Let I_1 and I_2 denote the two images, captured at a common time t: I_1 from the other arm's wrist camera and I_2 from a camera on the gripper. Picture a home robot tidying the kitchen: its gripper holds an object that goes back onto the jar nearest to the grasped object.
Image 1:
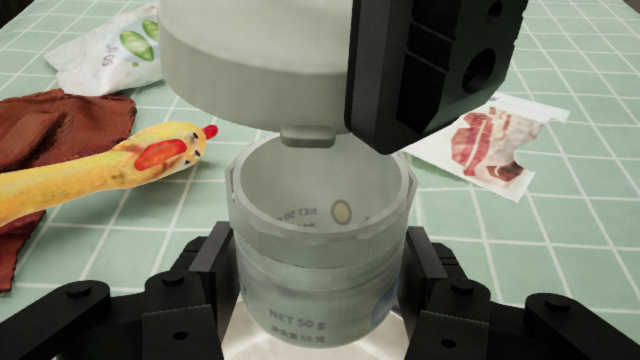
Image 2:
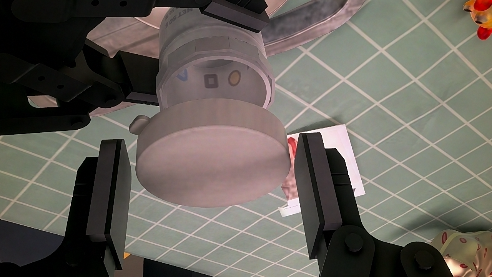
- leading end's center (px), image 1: (296, 71)
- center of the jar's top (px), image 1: (321, 171)
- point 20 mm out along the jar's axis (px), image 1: (323, 104)
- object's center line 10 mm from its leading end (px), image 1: (300, 23)
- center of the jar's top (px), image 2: (217, 98)
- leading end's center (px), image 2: (208, 143)
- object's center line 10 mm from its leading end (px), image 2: (209, 167)
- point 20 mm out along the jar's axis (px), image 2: (220, 134)
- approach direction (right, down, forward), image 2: [-0.11, -0.76, 0.65]
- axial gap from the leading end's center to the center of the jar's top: 34 mm
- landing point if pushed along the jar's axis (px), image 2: (203, 78)
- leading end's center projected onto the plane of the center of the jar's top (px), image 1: (297, 200)
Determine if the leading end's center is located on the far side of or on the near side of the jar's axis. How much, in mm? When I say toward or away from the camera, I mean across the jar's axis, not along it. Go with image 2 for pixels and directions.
12 mm to the near side
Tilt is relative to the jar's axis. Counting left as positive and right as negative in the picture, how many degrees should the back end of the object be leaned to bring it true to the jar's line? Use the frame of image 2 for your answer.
-1.8°
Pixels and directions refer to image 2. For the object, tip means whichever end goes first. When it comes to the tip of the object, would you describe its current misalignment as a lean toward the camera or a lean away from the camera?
Toward
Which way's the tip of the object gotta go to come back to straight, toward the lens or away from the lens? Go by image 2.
Away
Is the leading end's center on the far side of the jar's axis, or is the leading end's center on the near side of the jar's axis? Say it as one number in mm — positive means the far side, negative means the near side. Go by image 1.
-11
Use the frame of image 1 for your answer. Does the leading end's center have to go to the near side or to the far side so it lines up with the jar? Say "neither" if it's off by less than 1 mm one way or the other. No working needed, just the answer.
far side
